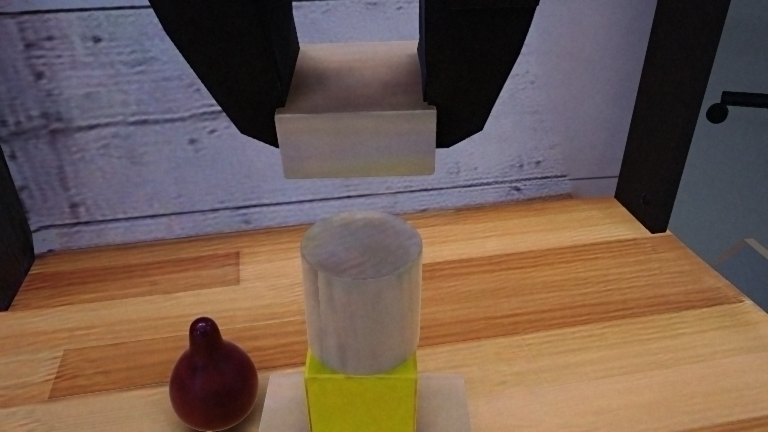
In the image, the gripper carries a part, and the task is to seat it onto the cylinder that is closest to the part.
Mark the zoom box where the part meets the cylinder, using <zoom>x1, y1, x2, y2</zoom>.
<zoom>210, 10, 520, 320</zoom>
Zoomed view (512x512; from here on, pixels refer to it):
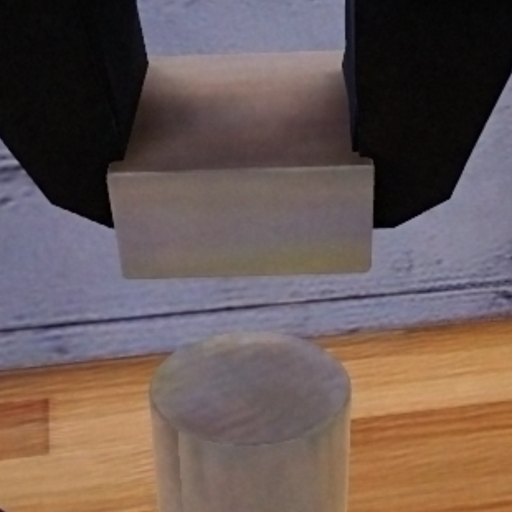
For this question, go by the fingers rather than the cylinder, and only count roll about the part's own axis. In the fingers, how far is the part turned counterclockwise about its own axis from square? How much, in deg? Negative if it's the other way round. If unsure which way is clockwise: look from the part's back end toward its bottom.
0
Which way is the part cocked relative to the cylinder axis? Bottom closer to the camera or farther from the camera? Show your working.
If it were straight, the part would be seen about 66° from end-on
It's seen about 57° from end-on
Its back end leans 66 - 57 = 9° closer to the camera, so its bottom points farther from the camera
So: farther
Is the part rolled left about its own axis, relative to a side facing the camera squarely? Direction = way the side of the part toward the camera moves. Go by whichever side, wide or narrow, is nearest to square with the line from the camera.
yes
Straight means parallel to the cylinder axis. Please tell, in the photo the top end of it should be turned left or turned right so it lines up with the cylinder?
right
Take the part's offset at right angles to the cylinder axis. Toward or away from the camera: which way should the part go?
Away from the camera
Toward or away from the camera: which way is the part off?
Toward the camera
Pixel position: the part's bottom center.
[249, 209]
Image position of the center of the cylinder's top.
[250, 381]
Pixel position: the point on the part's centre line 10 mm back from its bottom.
[245, 140]
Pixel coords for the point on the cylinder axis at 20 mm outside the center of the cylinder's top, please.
[247, 257]
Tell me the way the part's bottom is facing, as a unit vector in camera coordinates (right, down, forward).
[0.03, 0.77, 0.64]
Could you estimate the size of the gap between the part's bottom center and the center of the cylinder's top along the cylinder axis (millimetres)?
27.9 mm
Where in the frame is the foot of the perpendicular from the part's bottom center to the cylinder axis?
[246, 203]
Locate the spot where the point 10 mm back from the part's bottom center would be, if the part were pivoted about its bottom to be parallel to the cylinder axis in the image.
[248, 135]
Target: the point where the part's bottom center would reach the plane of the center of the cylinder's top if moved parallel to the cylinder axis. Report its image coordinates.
[253, 389]
